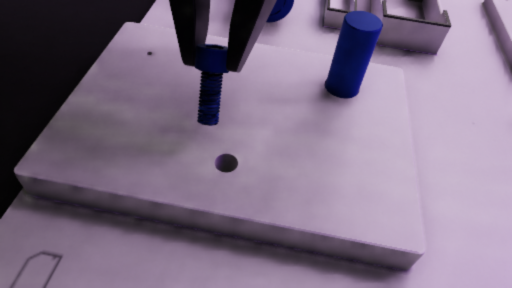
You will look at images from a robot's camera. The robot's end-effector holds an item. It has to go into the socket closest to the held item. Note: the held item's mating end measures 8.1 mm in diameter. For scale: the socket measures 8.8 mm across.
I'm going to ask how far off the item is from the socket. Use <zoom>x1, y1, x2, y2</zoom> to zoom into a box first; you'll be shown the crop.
<zoom>120, 0, 330, 210</zoom>
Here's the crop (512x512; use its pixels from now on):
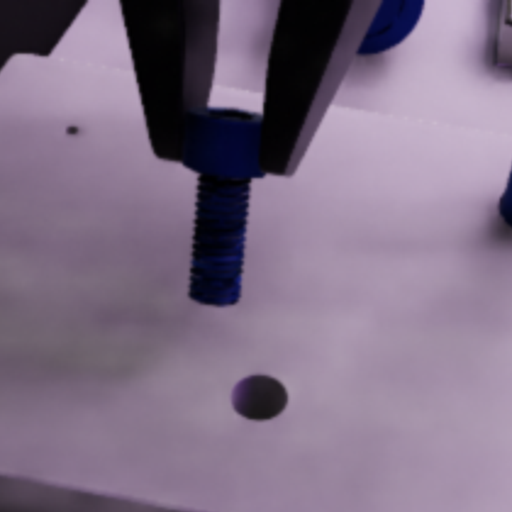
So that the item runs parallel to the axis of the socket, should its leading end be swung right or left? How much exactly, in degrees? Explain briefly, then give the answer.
Leading end at [214, 298]
20 mm back along its center line: [224, 171]
If it were straight, that would be at [211, 198]
The difference has a component of 13.1 px right
At about 7.01 px/mm, that's 13.1 / 7.01 = 1.9 mm
Its upper end leans asin(1.9 / 20) = 5° that way, so its leading end points left
Final answer: 5° right
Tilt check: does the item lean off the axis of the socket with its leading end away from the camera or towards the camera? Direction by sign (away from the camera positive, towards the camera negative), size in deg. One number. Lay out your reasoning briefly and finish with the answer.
If it were straight, the item would be seen about 44° from end-on
It's seen about 70° from end-on
Its upper end leans 70 - 44 = 26° away from the camera, so its leading end points towards the camera
Final answer: -26
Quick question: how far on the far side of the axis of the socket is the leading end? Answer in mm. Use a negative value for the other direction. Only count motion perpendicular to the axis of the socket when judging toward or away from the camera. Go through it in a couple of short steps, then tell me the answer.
Leading end at [214, 298], socket at [258, 397]
Gap along the axis ≈ 12.3 mm
Pushed straight in, it lands at [215, 349]
Its miss has a component of 47.7 px away from the camera
Scale that way ≈ 4.76 px/mm
Offset = 47.7 / 4.76 = 10.0 mm
Final answer: 10.0
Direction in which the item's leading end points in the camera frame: [-0.13, 0.92, 0.37]
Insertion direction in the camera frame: [-0.08, 0.65, 0.76]
